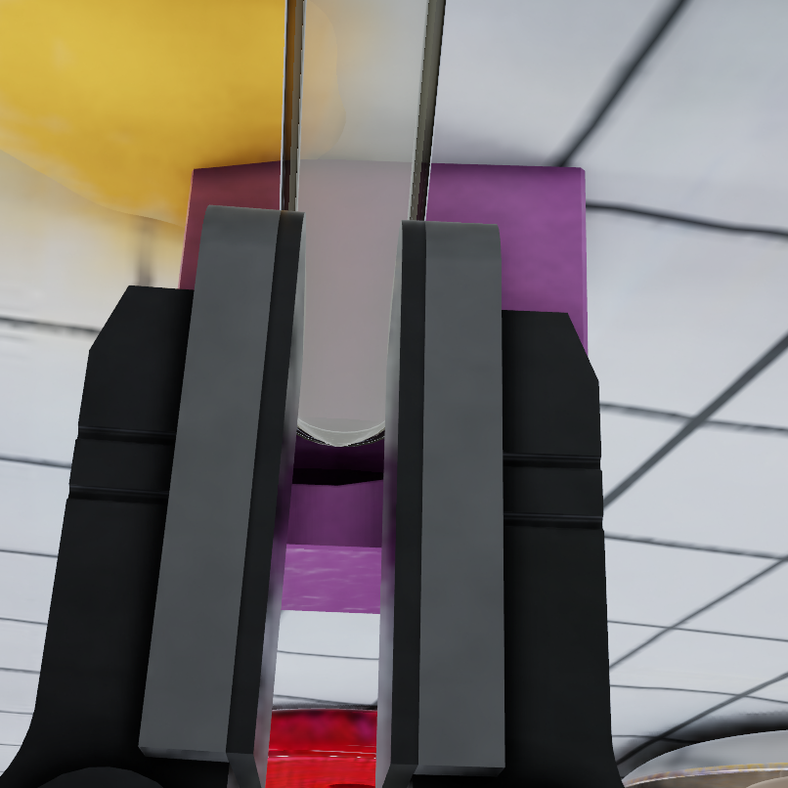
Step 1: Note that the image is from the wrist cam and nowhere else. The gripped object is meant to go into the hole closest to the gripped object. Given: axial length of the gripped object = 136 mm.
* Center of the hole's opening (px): [316, 450]
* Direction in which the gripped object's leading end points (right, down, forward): [-0.06, 0.62, 0.79]
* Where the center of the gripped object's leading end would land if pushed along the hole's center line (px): [339, 455]
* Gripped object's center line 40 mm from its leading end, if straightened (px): [311, 200]
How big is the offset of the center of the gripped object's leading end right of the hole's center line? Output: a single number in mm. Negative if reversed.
1.9
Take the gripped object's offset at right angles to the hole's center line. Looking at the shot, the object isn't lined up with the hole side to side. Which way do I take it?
Left
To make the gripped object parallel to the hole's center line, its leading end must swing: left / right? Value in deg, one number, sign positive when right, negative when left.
6
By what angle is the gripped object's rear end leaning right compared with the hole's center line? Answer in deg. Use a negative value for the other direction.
6
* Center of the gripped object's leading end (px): [338, 444]
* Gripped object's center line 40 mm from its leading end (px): [360, 100]
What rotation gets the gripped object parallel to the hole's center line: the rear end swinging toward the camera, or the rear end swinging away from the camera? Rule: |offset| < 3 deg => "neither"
Toward
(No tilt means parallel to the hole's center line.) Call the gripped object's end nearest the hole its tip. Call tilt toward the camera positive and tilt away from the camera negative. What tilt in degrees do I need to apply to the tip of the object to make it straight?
-11°
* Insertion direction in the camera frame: [0.01, 0.44, 0.90]
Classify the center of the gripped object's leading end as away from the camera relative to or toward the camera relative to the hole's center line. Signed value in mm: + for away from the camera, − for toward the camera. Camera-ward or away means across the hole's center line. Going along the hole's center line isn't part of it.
-0.7
